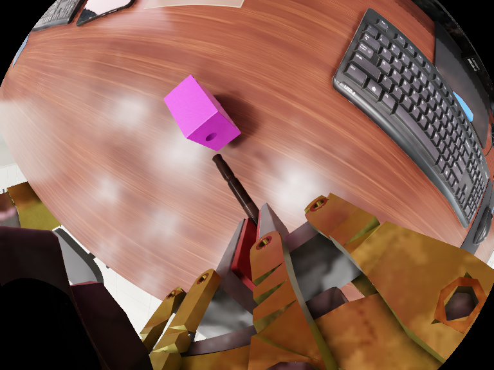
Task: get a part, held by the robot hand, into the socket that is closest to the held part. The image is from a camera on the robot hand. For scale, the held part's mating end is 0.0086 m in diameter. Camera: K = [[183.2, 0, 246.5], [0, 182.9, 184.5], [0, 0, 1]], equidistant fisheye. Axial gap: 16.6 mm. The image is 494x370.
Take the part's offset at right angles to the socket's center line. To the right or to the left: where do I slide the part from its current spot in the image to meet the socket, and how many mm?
To the right, 5.1 mm

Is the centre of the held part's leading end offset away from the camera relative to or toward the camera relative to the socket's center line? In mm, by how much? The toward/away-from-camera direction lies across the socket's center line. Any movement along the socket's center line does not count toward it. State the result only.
0.1 mm away

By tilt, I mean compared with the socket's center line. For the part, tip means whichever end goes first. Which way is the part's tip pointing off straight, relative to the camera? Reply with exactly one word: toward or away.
away

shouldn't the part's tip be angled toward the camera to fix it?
yes
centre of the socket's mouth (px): (211, 136)
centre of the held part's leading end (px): (216, 156)
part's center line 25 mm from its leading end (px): (233, 182)
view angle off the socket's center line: 63°
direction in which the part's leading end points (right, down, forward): [-0.55, -0.79, 0.27]
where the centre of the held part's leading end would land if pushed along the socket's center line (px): (205, 140)
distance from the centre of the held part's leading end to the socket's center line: 5.1 mm
